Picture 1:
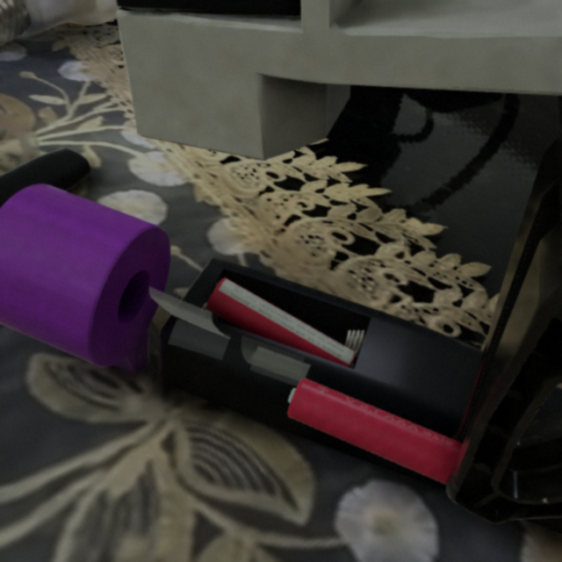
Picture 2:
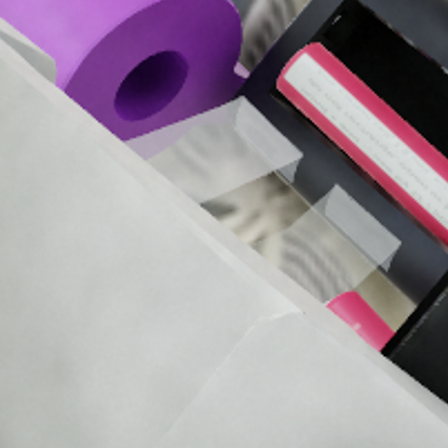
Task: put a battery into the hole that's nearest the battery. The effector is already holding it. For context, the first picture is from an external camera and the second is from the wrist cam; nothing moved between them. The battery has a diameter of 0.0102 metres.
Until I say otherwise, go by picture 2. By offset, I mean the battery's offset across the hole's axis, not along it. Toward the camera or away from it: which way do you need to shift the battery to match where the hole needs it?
Toward
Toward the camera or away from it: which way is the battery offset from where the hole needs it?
Away
